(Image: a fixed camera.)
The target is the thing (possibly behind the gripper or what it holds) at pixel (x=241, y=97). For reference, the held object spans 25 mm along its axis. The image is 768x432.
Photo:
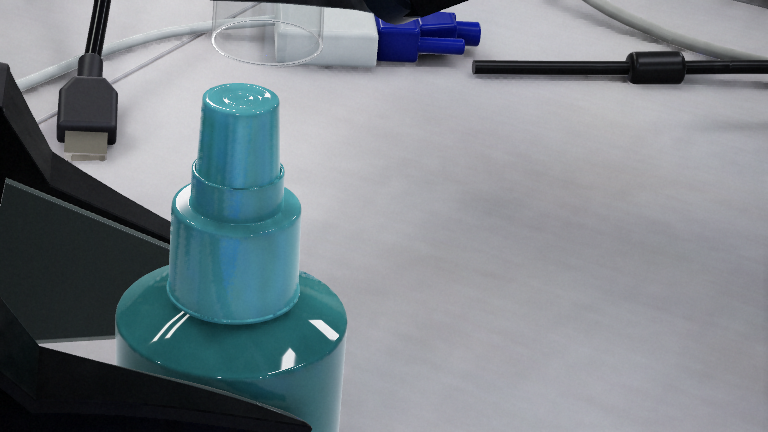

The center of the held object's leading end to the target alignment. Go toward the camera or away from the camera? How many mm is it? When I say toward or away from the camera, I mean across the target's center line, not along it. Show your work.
Bottom at [267, 43], target at [241, 97]
Gap along the axis ≈ 11.0 mm
Pushed straight on, it lands at [264, 97]
Its miss has a component of 0.4 px away from the camera
Scale that way ≈ 2.24 px/mm
Offset = 0.4 / 2.24 = 0.2 mm
Final answer: Toward, 0.2 mm
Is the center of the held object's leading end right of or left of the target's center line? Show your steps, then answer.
Bottom at [267, 43], target at [241, 97]
Gap along the axis ≈ 11.0 mm
Pushed straight on, it lands at [264, 97]
Its miss has a component of 23.3 px right
Scale that way ≈ 5.37 px/mm
Offset = 23.3 / 5.37 = 4.3 mm
Final answer: Right
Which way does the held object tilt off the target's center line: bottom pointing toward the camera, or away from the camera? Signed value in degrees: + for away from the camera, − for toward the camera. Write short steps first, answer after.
If it were straight, the held object would be seen about 67° from end-on
It's seen about 66° from end-on
Its top leans 67 - 66 = 1° toward the camera, so its bottom points away from the camera
Final answer: 1
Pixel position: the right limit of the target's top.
[280, 99]
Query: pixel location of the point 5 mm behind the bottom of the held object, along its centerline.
[268, 18]
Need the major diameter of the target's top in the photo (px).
78 px
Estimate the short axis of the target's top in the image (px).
33 px
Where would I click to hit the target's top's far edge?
[242, 80]
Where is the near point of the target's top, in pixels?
[240, 113]
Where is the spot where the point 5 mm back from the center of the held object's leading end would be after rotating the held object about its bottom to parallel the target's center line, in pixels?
[268, 17]
